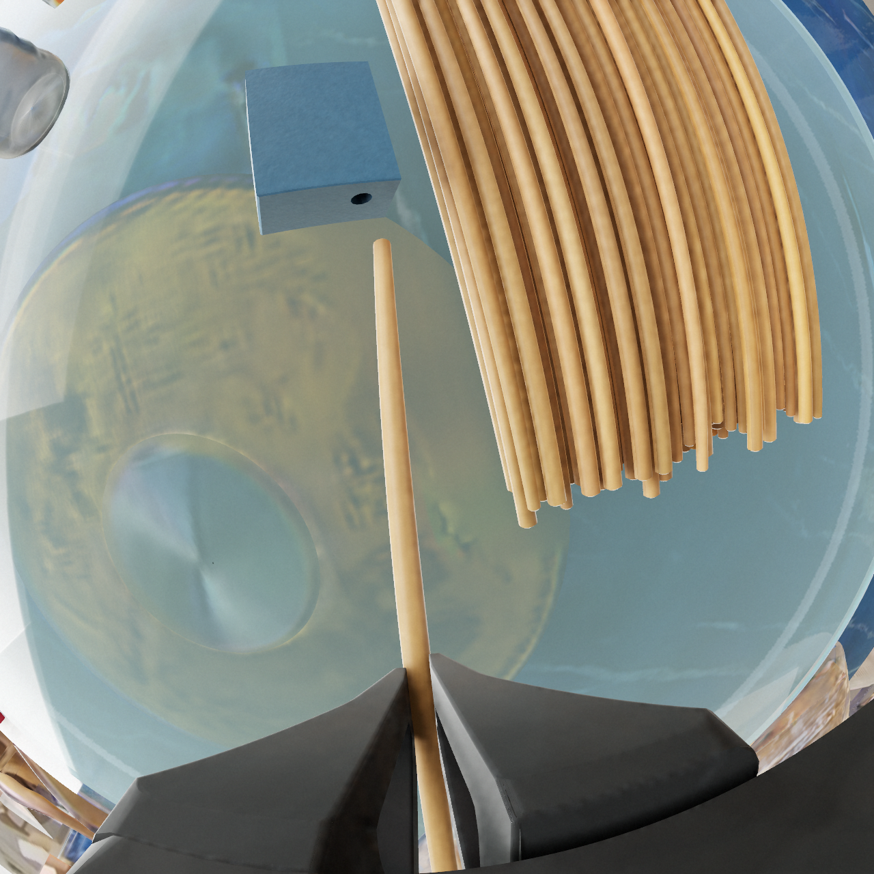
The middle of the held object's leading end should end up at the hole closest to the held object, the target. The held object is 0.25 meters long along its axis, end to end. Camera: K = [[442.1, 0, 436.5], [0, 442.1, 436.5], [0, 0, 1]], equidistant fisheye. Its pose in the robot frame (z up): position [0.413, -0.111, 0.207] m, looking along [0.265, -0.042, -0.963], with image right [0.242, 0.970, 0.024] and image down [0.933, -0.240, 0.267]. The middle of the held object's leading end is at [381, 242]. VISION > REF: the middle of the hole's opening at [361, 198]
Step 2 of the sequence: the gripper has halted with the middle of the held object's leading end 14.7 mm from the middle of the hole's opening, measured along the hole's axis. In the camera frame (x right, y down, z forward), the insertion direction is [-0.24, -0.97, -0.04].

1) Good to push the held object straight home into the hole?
Not yet. Swing the held object's tail end 8° right and 17° away from the camera, pivoting on its leading end. Move the held object 2.9 mm left and 3.4 mm toward the camera. Then guide it straight in.

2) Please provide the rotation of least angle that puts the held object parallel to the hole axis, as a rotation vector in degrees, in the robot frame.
[-2, 17, 7]

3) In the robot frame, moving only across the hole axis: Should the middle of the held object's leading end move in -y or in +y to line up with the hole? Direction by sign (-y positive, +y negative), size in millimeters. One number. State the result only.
2.7

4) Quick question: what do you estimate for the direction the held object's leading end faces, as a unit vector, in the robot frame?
[-0.85, 0.12, -0.51]

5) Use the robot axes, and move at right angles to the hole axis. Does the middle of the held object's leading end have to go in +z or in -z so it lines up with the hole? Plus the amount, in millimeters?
3.5 mm +z

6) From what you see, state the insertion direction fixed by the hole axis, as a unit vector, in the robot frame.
[-0.97, 0.00, -0.23]
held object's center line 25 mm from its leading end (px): [385, 311]
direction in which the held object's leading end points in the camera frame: [-0.10, -0.96, 0.26]
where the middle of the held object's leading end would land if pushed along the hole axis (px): [371, 201]
